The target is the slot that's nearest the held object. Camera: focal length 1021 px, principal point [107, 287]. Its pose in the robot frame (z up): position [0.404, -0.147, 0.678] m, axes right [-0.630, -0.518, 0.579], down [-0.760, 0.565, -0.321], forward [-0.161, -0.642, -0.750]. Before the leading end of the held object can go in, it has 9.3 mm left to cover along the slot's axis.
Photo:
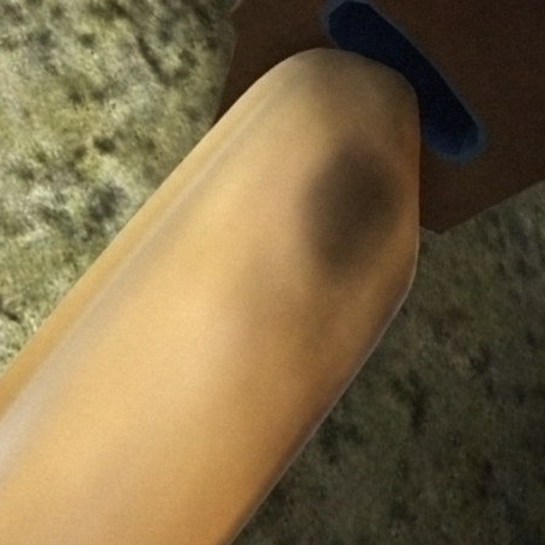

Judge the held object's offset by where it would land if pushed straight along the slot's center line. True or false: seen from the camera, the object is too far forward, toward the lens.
True
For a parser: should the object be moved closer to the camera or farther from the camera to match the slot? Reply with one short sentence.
It should be moved farther from the camera.
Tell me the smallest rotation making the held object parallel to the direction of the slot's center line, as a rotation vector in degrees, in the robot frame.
[1, 0, 3]
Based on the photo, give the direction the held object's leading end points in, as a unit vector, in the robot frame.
[0.02, -1.00, 0.01]
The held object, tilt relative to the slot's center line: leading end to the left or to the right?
right
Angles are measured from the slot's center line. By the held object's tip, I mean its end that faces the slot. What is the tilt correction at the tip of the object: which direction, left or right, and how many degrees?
Left, 3.4°
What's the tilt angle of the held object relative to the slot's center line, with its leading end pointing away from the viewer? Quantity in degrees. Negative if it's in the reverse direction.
0.7
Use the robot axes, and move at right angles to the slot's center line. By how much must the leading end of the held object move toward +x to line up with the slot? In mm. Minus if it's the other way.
-2
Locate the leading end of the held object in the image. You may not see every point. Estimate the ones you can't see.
[384, 93]
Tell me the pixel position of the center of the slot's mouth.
[404, 79]
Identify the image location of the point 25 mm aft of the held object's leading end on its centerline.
[323, 176]
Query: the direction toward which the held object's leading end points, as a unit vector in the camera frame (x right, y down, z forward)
[0.52, -0.58, 0.63]
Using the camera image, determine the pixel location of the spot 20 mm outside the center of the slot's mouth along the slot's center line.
[366, 145]
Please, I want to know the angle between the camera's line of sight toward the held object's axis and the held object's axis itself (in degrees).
33.5
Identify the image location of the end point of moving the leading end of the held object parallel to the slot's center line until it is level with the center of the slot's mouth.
[401, 64]
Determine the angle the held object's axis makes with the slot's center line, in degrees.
3.4
